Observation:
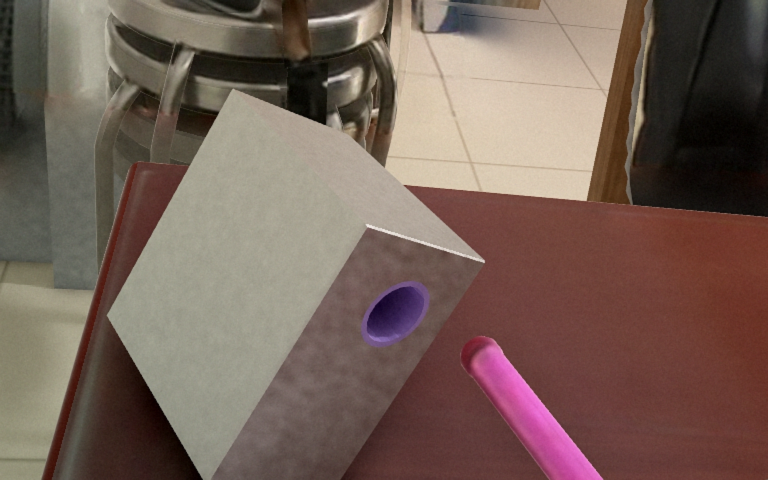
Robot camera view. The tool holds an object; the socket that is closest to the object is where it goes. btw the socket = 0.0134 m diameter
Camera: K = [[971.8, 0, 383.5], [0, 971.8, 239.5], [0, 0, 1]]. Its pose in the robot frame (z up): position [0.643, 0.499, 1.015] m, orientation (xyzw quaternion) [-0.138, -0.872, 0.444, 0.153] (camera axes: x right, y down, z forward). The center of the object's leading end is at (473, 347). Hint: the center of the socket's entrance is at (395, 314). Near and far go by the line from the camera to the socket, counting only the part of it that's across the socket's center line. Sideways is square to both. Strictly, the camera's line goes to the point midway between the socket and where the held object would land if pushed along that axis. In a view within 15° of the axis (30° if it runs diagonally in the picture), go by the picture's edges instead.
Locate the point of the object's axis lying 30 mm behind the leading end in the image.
(567, 468)
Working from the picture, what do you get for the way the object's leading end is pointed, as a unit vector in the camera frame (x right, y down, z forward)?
[-0.47, -0.62, 0.63]
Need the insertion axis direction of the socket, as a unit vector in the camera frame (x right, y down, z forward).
[-0.53, -0.54, 0.65]
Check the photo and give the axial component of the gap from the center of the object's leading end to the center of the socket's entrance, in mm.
16 mm
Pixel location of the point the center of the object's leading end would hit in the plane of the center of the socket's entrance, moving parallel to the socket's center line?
(425, 297)
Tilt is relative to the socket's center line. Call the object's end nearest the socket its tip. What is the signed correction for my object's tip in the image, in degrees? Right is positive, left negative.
-5.5°
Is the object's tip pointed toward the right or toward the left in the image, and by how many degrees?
Toward the right, 5.5°
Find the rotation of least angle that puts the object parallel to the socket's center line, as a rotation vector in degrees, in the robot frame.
[5, 1, 3]
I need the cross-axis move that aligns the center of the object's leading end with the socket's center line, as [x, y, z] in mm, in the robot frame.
[6.7, 1.2, -2.2]
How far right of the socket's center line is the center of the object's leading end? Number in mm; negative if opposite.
+7
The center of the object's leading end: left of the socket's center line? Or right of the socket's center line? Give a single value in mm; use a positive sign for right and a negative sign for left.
+7
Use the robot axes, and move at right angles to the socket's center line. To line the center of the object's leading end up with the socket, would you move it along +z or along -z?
-z
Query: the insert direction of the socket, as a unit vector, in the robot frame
[0.18, -0.98, 0.00]
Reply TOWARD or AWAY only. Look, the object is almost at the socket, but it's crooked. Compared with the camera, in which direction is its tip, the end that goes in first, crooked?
TOWARD
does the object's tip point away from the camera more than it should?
no
